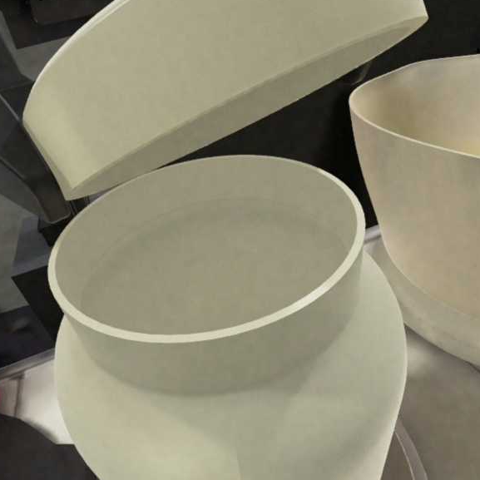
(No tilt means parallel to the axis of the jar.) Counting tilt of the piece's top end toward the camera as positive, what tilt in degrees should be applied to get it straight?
23°
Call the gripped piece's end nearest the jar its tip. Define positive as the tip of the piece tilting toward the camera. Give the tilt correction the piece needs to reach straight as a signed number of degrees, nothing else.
-23
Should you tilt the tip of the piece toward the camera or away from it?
away
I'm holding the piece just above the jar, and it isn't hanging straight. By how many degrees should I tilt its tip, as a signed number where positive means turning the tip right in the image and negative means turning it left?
-15°
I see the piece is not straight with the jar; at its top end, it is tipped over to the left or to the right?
It is tipped to the left.
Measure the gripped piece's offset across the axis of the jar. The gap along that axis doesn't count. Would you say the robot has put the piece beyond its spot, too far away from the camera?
Yes
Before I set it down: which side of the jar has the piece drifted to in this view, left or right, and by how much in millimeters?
Right, 10.4 millimeters
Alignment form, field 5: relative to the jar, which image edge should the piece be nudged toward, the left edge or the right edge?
Left edge
